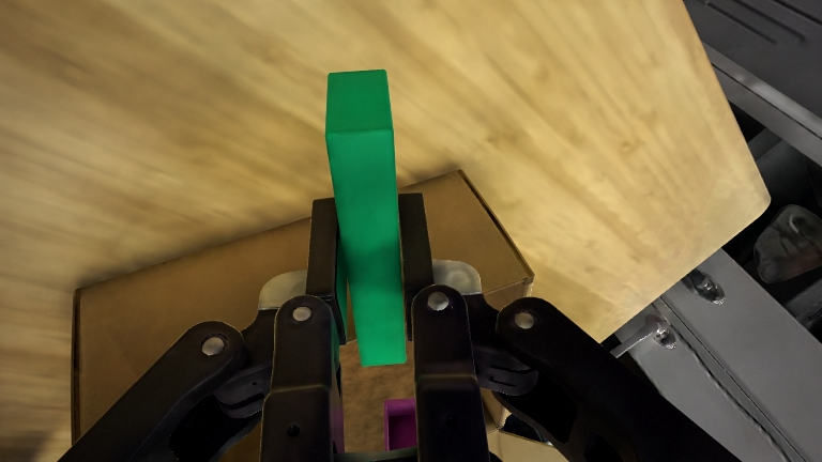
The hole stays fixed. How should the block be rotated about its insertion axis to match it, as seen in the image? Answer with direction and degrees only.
clockwise 2.2 degrees
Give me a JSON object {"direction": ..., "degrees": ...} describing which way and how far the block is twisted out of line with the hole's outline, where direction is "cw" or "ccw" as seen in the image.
{"direction": "ccw", "degrees": 2.2}
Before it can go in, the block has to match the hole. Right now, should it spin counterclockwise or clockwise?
clockwise
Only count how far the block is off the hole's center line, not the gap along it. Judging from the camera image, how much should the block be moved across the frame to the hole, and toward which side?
5.3 mm toward the right
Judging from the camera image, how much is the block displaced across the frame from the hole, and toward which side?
5.3 mm toward the left
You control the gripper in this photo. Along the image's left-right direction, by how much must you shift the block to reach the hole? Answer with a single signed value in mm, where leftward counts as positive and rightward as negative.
-5.3 mm
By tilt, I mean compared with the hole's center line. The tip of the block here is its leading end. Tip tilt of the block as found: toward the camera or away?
As found, the tip is tilted 3.2° toward the camera.
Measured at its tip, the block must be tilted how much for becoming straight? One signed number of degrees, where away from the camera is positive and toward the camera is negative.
+3.2°
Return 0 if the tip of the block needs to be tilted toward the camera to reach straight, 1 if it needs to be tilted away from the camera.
1
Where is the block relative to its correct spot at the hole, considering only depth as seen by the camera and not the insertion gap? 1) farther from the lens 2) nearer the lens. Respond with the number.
2
